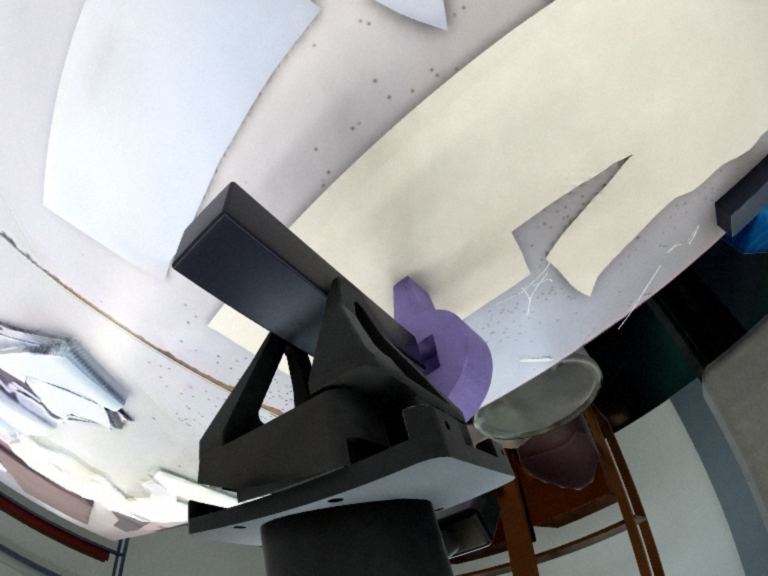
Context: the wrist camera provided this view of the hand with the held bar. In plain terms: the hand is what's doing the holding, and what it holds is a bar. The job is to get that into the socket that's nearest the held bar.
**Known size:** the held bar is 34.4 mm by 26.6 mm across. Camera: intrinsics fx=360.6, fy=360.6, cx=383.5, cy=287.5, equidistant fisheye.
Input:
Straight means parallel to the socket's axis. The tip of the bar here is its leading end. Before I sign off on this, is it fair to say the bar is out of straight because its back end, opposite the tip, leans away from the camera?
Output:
No
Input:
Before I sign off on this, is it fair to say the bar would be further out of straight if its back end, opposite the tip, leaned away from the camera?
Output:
No
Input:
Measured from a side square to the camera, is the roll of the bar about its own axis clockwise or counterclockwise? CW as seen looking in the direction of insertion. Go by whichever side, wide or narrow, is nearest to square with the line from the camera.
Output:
Clockwise
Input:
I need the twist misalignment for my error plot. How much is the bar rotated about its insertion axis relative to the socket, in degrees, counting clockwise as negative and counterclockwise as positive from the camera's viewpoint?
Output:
3°
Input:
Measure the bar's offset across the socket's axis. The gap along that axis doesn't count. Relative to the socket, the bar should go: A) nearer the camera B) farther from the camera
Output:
A
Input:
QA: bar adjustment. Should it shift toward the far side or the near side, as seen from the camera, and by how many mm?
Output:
Near side, 3.8 mm
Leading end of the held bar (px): (398,365)
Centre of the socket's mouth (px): (414,363)
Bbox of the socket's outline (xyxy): [391, 333, 440, 394]
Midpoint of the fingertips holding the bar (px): (314,305)
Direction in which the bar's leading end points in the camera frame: [0.56, 0.51, 0.65]
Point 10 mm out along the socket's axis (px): (403,356)
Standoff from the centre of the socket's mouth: 6.5 mm
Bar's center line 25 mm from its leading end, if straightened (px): (370,347)
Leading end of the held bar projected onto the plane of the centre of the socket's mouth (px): (405,370)
